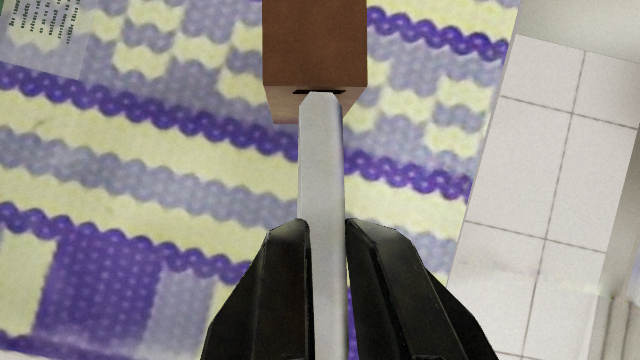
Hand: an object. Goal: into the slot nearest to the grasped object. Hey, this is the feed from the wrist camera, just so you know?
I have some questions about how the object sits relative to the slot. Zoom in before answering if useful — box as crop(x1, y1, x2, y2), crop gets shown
crop(210, 50, 440, 280)
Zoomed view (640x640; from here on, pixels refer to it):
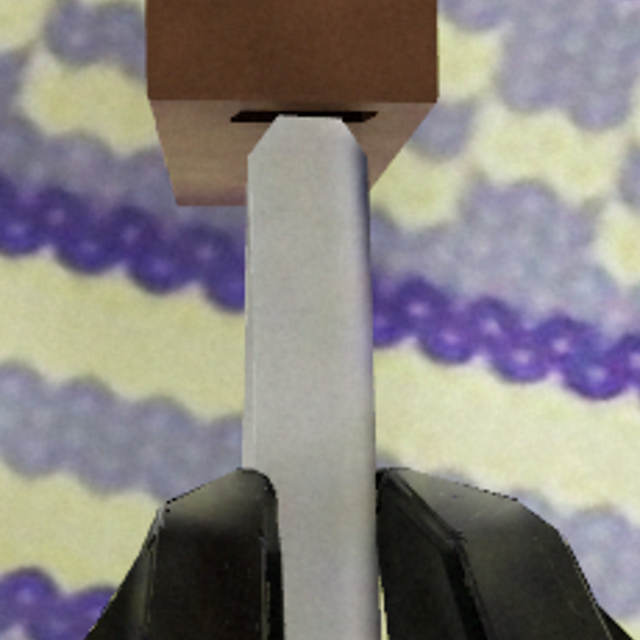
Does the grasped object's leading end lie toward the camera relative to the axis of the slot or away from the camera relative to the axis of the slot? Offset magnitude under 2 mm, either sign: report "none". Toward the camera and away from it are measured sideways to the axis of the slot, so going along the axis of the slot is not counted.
none
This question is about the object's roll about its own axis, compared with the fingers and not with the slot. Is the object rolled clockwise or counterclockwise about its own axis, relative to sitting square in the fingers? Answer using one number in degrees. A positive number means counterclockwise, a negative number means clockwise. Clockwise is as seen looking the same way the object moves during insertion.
-6
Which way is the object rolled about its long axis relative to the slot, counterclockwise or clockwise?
Clockwise
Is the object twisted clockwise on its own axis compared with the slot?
Yes
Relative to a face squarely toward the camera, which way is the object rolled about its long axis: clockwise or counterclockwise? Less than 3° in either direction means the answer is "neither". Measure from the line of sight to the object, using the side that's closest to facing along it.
Clockwise
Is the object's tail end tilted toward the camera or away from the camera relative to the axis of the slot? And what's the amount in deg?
0°
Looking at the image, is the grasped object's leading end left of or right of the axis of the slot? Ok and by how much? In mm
0 mm
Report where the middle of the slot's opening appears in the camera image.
(302, 116)
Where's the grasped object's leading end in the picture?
(307, 118)
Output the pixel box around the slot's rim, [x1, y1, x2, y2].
[229, 110, 378, 123]
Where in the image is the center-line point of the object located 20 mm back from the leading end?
(308, 336)
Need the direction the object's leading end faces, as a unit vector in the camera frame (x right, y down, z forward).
[-0.01, -1.00, 0.02]
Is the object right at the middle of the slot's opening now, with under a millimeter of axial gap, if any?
Yes
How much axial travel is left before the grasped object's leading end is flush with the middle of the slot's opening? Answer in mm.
0 mm
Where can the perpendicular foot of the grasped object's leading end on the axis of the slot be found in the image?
(303, 119)
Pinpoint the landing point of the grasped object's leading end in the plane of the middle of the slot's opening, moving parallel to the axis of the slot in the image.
(307, 116)
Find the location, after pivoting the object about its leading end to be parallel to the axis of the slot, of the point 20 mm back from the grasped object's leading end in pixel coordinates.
(309, 336)
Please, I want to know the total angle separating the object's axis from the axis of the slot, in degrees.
0
